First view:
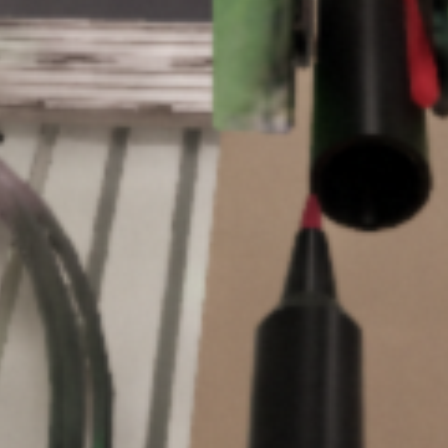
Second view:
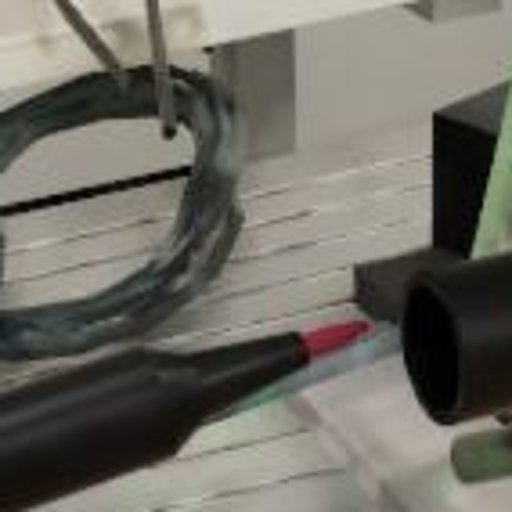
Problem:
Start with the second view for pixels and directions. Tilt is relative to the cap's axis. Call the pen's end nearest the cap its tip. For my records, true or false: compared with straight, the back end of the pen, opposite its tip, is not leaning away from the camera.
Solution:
False

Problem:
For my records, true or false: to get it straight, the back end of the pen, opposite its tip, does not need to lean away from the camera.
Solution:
True

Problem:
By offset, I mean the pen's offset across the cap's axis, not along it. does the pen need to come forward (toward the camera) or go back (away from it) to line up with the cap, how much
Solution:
forward, 4.3 mm

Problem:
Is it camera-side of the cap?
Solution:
No.

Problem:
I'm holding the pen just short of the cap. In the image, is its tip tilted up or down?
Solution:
Up

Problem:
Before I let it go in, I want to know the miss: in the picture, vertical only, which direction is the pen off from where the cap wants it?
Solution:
Up

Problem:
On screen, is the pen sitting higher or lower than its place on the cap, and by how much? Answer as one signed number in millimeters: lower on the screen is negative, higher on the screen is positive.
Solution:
+2.7 mm

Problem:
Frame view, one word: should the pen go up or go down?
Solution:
down
